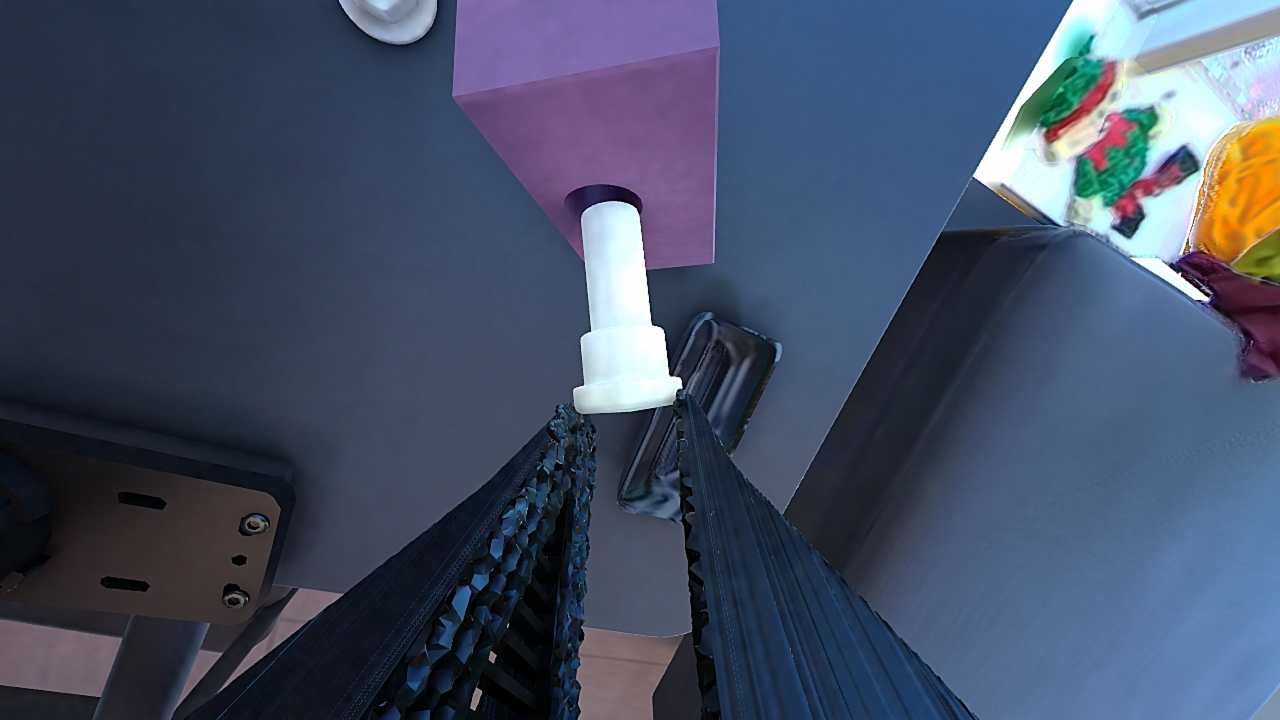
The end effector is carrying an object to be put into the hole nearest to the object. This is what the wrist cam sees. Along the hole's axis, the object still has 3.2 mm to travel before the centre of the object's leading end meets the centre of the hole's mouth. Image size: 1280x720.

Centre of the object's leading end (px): (609, 214)
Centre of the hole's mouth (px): (603, 207)
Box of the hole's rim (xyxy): [563, 184, 642, 227]
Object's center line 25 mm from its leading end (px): (619, 307)
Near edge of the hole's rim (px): (602, 183)
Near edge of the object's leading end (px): (610, 198)
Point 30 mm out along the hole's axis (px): (605, 316)
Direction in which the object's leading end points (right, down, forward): [-0.11, -0.99, 0.12]
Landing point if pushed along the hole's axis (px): (609, 203)
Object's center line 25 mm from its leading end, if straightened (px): (611, 307)
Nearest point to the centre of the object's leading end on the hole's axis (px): (603, 218)
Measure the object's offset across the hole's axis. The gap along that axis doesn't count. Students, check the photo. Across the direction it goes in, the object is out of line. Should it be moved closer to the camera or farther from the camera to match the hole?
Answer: Farther
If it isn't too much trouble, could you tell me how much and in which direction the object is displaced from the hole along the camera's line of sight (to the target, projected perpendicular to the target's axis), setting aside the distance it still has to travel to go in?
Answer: 2 mm toward the camera
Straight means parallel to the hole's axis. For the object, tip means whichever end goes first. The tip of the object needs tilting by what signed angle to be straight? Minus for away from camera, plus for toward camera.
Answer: -2°
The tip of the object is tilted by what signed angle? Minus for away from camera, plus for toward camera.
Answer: +2°
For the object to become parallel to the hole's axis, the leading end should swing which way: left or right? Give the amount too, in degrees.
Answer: Right, 5 deg
